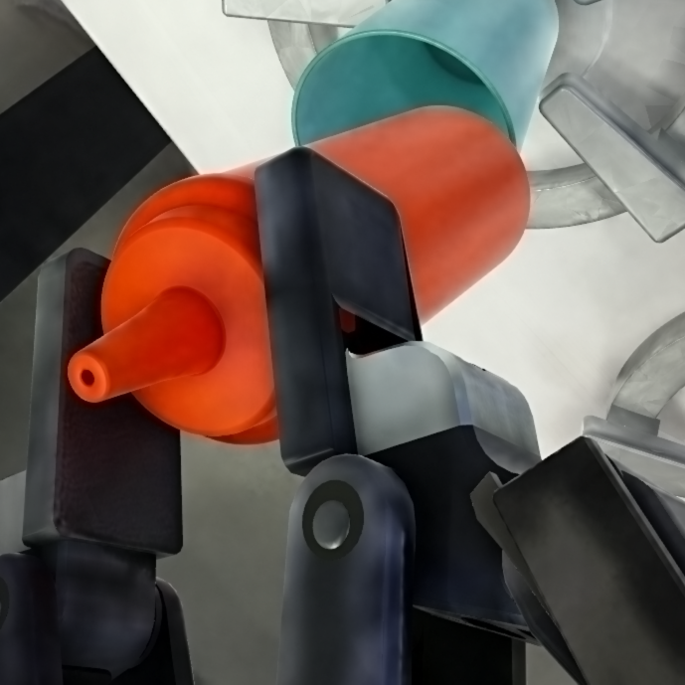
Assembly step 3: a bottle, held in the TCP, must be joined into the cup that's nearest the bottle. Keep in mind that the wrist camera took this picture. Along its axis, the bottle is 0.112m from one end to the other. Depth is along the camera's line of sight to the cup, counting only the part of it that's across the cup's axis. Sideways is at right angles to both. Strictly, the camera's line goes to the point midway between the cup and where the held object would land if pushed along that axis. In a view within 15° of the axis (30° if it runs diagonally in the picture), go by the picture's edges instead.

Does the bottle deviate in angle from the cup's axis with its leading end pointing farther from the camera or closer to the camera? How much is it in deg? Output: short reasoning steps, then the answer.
Leading end at (443, 192)
50 mm back along its center line: (337, 249)
If it were straight, that would be at (351, 346)
The difference has a component of 60.3 px closer to the camera
At about 4.64 px/mm, that's 60.3 / 4.64 = 13.0 mm
Its rear end leans asin(13.0 / 50) = 15° that way, so its leading end points farther from the camera
=> Farther, 15°
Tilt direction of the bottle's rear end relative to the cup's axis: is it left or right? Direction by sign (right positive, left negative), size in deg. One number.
-12
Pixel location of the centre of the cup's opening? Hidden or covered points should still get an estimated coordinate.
(398, 140)
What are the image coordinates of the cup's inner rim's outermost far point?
(351, 215)
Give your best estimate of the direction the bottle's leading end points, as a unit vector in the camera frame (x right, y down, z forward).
[0.48, -0.16, 0.86]
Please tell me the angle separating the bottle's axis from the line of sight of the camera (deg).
22°
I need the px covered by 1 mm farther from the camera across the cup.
4.0
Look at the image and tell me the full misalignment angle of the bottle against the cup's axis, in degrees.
19°
